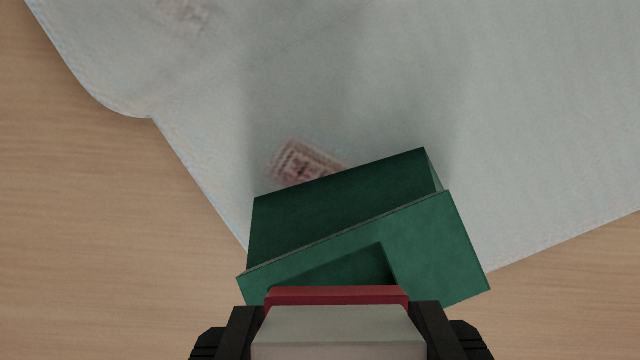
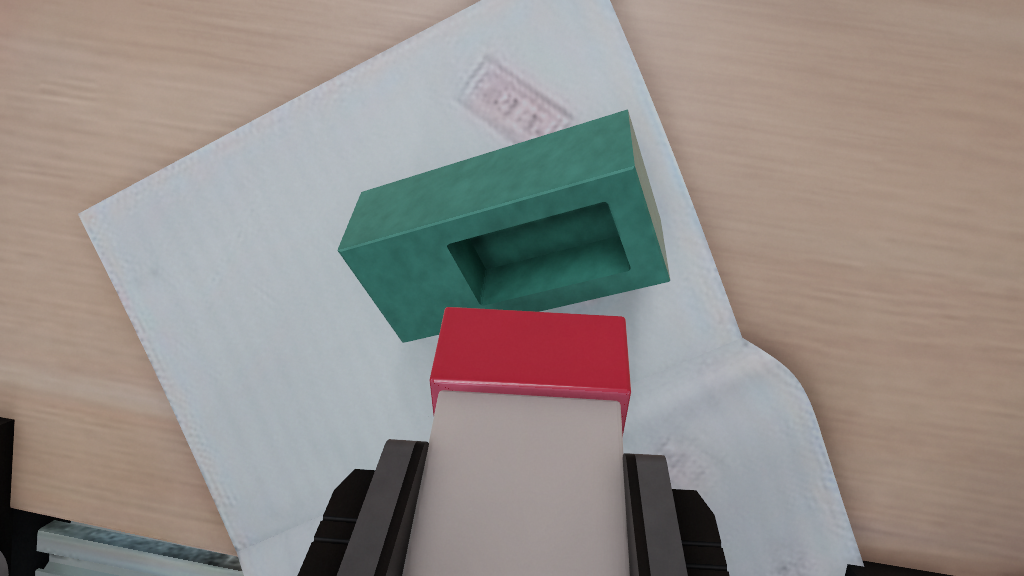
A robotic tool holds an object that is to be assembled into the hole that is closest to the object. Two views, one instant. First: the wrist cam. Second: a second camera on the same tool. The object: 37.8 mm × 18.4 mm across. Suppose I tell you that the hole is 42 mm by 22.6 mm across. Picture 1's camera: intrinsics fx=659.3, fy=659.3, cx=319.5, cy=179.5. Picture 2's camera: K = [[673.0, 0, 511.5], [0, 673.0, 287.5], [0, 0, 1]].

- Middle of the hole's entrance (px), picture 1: (335,295)
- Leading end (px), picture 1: (336,317)
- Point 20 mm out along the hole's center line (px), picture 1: (335,303)
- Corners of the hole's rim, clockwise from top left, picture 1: (265,287), (380,240), (406,302), (291,350)
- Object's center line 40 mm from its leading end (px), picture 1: (337,349)
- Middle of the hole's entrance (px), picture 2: (539,257)
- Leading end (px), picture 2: (533,340)
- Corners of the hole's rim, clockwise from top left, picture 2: (445,244), (607,200), (631,270), (480,306)
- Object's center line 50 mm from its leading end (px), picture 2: (518,562)
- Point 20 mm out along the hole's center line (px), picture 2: (535,312)
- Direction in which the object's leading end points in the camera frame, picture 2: [0.07, -0.66, 0.75]
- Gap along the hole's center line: 31.1 mm
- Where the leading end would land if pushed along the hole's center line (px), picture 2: (539,250)
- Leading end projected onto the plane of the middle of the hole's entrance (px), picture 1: (336,302)
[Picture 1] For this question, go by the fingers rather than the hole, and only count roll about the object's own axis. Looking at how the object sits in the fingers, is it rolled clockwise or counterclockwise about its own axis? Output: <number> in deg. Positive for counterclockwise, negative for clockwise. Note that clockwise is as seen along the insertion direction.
-1
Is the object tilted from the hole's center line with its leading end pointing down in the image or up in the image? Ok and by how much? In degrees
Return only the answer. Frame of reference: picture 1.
Up, 1 deg
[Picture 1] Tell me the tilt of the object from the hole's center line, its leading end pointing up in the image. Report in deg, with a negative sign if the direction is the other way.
1
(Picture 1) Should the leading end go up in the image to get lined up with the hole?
Yes
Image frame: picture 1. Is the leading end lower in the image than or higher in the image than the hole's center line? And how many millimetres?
Lower, 2.3 mm
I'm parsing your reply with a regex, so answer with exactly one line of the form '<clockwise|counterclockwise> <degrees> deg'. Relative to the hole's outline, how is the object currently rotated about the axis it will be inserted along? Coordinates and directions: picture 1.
clockwise 22 deg
